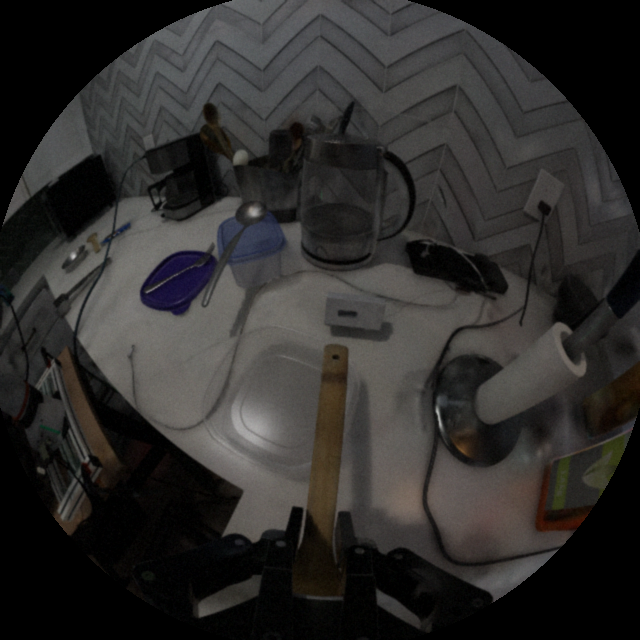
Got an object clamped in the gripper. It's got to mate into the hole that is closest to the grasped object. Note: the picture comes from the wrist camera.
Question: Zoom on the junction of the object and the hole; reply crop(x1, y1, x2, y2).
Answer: crop(250, 270, 400, 420)
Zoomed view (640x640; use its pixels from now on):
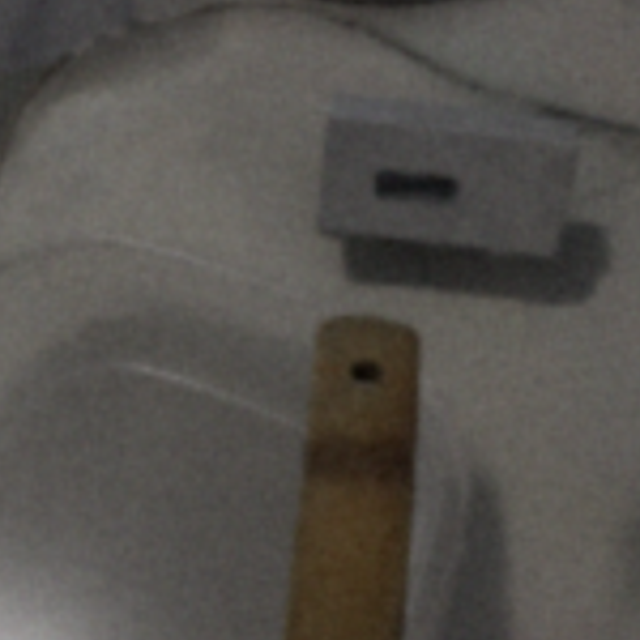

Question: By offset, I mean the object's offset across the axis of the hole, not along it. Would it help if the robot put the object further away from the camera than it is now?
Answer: Yes

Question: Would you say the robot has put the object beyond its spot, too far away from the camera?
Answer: No

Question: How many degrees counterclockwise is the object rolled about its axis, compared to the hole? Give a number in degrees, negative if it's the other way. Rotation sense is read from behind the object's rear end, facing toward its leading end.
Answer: 0

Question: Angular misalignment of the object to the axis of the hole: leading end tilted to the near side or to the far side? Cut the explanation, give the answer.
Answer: near side

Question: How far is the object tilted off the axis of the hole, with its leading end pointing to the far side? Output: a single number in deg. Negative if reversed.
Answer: -12

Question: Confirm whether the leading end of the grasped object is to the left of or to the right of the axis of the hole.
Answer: left

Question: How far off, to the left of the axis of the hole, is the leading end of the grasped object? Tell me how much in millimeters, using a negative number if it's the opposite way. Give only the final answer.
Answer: +12

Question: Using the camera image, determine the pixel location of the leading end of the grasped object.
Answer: (369, 324)

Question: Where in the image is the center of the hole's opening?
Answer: (416, 189)

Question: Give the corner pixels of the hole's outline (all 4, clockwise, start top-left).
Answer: (376, 170), (460, 179), (455, 207), (373, 198)

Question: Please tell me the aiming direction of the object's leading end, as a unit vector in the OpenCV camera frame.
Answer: [0.11, -0.64, 0.76]

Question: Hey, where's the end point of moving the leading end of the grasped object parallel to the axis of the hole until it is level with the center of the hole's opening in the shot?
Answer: (379, 180)
